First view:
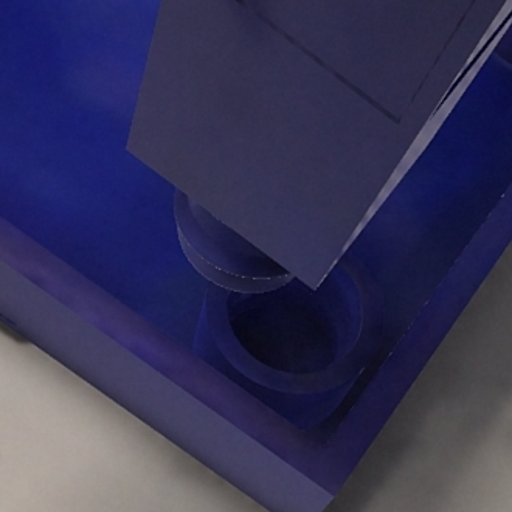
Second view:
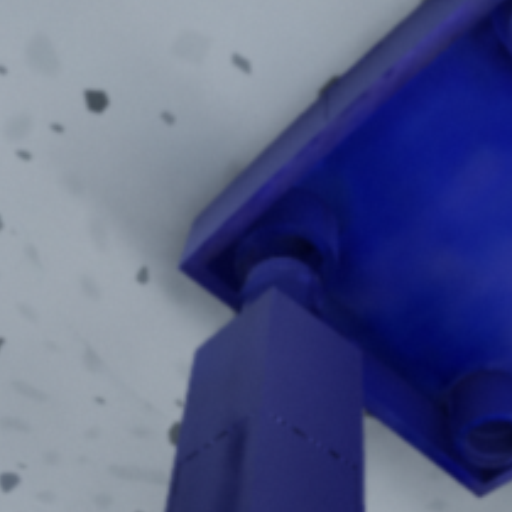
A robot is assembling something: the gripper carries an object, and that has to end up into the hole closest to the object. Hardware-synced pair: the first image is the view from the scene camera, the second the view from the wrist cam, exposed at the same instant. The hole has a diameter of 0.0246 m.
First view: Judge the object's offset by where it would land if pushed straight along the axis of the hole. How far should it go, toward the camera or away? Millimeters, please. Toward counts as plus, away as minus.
-5 mm
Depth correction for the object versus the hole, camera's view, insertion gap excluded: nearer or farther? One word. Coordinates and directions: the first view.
farther
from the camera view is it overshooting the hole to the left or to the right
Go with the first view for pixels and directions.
to the left
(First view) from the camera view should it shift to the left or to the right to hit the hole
to the right
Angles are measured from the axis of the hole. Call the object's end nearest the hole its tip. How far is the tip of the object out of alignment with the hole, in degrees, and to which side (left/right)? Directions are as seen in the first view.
4 degrees, left
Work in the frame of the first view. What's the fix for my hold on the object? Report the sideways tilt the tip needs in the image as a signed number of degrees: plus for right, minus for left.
4°
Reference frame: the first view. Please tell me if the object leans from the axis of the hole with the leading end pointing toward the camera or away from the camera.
toward
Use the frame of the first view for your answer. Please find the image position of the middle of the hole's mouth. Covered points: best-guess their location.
[296, 308]
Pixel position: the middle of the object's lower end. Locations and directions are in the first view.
[243, 234]
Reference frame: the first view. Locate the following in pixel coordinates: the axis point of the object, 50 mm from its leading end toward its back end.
[338, 35]
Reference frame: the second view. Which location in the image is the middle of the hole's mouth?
[285, 267]
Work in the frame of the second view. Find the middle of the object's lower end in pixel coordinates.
[283, 285]
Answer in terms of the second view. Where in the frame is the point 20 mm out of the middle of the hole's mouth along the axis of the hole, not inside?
[281, 304]
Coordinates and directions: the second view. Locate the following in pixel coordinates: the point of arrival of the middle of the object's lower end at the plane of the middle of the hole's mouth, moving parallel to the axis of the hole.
[288, 231]
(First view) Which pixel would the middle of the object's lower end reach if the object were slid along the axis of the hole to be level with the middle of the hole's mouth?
[221, 308]
